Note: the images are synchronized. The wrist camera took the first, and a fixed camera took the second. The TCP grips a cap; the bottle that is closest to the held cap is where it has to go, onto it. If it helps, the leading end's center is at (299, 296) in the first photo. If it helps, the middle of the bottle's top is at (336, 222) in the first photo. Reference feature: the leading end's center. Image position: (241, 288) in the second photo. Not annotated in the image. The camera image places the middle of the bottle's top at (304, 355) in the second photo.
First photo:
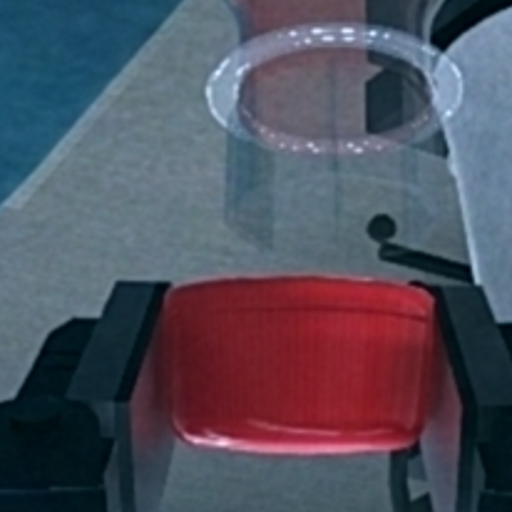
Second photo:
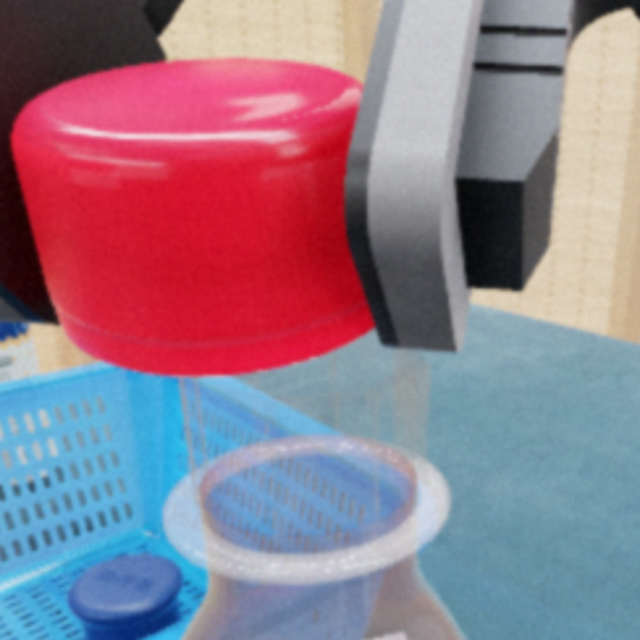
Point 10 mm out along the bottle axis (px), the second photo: (298, 260)
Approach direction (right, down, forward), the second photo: [-0.04, 0.90, 0.42]

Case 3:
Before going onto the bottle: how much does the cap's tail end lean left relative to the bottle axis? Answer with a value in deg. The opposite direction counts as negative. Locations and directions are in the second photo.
5

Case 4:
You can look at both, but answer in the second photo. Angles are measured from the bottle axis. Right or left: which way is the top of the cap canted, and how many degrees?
Left, 5 degrees
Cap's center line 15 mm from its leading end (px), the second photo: (208, 126)

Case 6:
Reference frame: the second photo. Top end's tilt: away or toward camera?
toward

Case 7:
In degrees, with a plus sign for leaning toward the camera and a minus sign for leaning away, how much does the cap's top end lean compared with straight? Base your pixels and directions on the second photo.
+12°
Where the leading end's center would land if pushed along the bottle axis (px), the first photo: (299, 236)
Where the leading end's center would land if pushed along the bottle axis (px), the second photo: (248, 365)

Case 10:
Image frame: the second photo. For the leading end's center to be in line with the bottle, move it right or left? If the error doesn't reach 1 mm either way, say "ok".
Right

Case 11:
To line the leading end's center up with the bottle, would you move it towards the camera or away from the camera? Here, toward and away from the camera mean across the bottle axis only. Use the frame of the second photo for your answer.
Away

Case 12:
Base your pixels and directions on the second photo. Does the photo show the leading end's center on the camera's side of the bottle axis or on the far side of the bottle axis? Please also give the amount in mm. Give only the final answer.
Camera's side, 2.2 mm
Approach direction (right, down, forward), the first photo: [-0.01, -0.87, 0.49]
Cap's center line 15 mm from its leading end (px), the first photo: (297, 423)
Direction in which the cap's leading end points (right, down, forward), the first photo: [0.00, -0.96, 0.28]
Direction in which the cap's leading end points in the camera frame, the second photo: [-0.01, 0.79, 0.62]
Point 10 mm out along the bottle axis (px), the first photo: (337, 301)

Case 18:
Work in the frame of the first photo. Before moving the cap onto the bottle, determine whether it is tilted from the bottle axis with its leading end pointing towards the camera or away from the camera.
Towards

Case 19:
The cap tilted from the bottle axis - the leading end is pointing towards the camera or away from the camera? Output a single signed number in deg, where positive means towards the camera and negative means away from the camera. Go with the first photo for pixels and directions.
13
